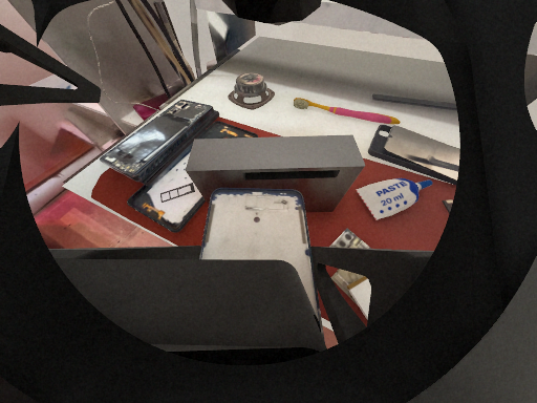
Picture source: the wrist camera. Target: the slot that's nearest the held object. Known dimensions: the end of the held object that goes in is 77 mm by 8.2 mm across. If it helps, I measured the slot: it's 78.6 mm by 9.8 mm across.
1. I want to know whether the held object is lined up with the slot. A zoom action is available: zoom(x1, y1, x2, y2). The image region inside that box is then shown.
zoom(130, 90, 390, 350)
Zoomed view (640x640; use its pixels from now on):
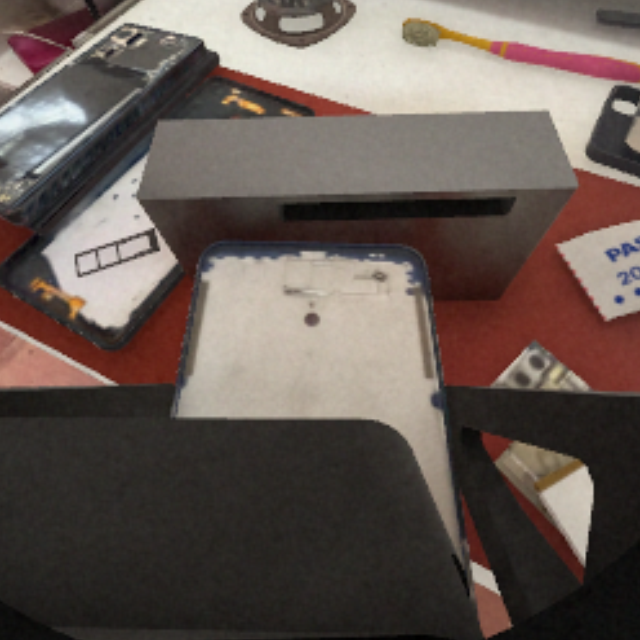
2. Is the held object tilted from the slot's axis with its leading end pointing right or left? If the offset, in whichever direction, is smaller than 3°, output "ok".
ok
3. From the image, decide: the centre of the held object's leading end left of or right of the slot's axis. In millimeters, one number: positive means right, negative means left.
-28.3
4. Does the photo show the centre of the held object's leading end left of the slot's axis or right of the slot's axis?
left
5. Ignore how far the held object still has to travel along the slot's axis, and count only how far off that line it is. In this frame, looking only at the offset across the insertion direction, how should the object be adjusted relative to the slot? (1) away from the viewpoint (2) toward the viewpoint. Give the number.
2
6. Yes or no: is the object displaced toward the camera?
No
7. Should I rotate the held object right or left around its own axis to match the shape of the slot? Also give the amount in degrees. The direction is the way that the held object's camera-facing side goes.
left, 5°
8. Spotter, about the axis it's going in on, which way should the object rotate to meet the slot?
Counterclockwise
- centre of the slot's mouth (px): [395, 209]
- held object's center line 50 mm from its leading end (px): [312, 389]
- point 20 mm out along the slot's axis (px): [400, 260]
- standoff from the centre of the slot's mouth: 6.3 mm
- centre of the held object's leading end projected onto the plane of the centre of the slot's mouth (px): [314, 233]
